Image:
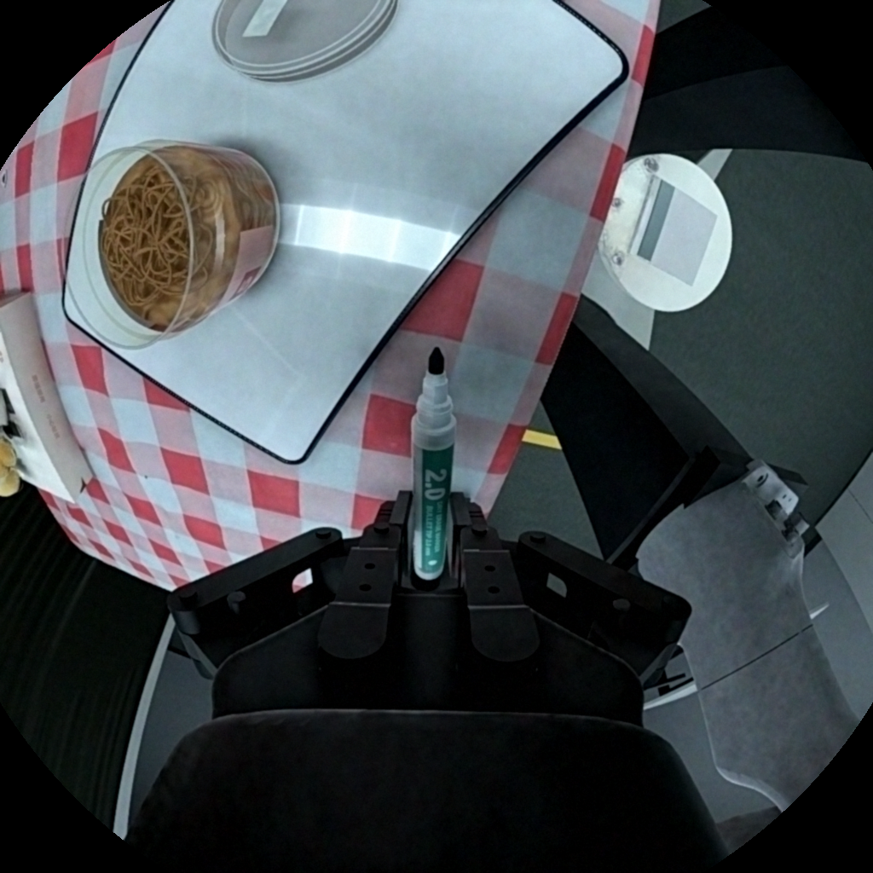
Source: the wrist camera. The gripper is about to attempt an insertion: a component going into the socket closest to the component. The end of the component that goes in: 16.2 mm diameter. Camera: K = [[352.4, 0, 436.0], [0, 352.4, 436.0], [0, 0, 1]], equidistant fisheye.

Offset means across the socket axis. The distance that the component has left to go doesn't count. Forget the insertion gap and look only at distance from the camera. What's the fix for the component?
Move it toward the camera.
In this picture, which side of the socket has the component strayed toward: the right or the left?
It has strayed toward the right.
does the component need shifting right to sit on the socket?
no
